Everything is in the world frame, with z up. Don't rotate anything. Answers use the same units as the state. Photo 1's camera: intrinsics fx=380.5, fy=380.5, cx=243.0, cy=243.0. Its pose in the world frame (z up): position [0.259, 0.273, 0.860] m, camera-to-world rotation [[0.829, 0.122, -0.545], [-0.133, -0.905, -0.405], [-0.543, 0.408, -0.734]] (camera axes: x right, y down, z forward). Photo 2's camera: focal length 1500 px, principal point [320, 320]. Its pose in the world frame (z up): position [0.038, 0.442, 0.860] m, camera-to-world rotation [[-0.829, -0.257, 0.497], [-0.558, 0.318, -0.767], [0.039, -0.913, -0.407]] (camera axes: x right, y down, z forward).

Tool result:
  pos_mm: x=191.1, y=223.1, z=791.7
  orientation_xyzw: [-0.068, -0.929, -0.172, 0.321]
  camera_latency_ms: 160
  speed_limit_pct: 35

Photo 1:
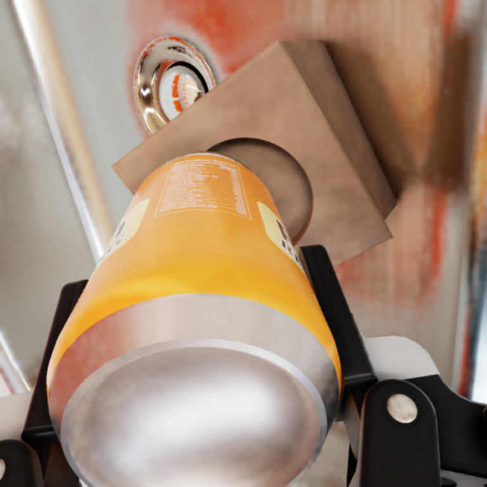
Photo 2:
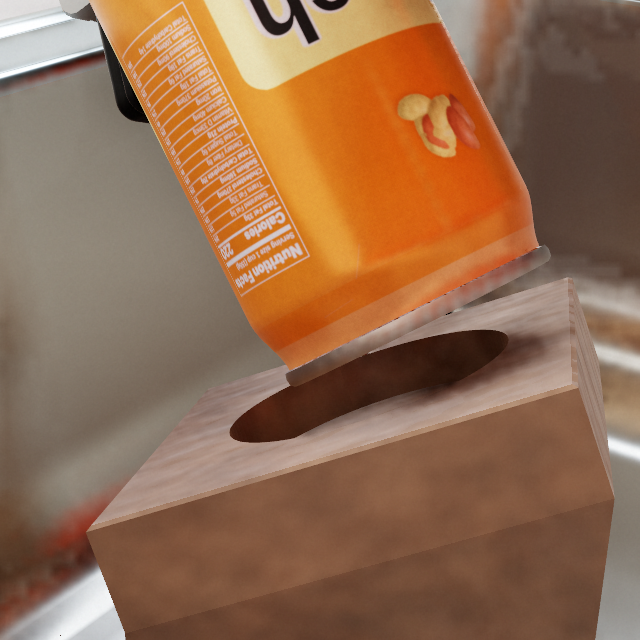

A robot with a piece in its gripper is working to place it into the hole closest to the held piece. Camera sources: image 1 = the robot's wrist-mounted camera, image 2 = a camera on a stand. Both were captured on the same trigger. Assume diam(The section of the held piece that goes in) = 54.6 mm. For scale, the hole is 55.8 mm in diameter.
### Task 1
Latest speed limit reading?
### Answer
35%
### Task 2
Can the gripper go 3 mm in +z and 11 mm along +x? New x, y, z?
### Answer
x=202.1, y=223.1, z=794.7
